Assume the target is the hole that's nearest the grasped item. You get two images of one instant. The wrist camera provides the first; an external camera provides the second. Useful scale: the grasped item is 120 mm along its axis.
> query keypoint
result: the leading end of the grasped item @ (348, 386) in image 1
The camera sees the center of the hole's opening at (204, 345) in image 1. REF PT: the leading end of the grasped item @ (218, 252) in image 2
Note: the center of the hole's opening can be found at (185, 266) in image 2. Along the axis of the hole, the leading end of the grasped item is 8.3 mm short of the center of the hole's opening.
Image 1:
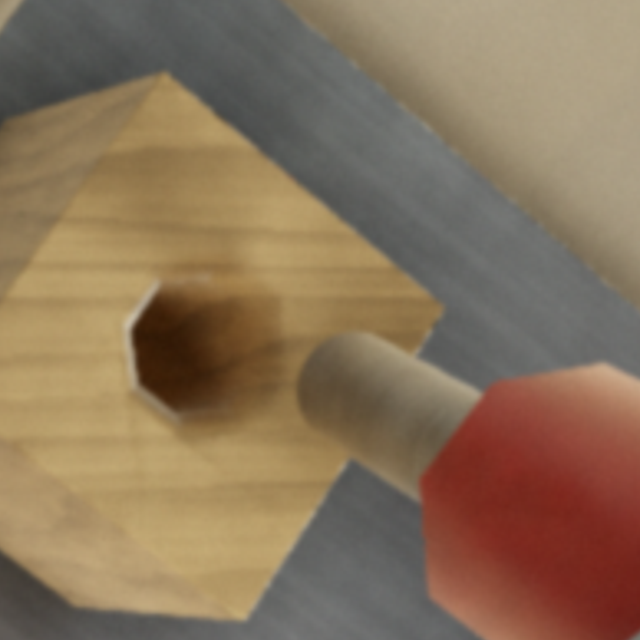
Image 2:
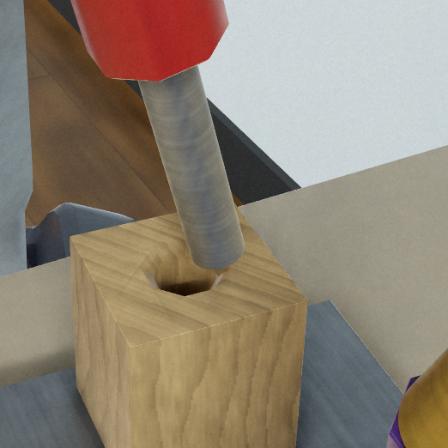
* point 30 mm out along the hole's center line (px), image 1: (386, 326)
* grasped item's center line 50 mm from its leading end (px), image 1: (617, 548)
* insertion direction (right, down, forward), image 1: [-0.49, 0.09, 0.87]
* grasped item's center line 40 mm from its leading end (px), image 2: (159, 43)
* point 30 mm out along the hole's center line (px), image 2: (187, 108)
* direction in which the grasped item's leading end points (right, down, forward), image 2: [0.19, 0.76, 0.62]
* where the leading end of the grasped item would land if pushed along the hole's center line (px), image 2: (217, 294)
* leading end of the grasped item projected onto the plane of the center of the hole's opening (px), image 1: (300, 389)
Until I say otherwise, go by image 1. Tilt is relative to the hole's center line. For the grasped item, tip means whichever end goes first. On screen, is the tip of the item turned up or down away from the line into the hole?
up
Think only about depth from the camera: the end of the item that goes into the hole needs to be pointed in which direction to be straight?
Toward the camera
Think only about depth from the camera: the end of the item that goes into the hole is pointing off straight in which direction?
Away from the camera
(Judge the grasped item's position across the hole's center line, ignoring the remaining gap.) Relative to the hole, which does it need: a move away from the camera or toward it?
toward
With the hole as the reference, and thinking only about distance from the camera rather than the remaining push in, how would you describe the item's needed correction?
Closer to the camera
